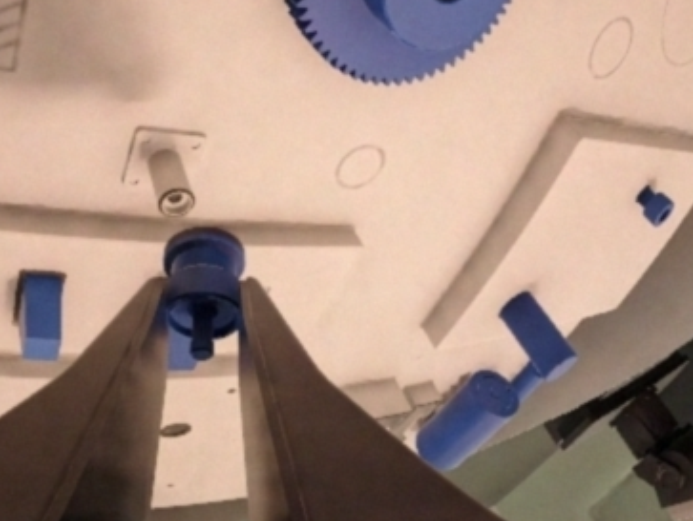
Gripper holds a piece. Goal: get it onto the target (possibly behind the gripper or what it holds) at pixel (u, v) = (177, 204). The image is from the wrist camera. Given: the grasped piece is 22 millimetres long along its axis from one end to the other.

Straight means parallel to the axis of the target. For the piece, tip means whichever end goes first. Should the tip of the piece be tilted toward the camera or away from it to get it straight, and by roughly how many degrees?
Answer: Toward the camera, 4°

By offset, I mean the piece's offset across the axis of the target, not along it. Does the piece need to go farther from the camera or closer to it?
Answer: Farther from the camera, by 9.5 mm.

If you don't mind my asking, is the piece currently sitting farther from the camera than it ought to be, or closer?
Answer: closer

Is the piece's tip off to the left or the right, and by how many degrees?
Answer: The right, 14°

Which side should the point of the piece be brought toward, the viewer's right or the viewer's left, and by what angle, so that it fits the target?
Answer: The viewer's left, 14°

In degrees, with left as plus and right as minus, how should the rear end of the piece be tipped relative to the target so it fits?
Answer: -14°
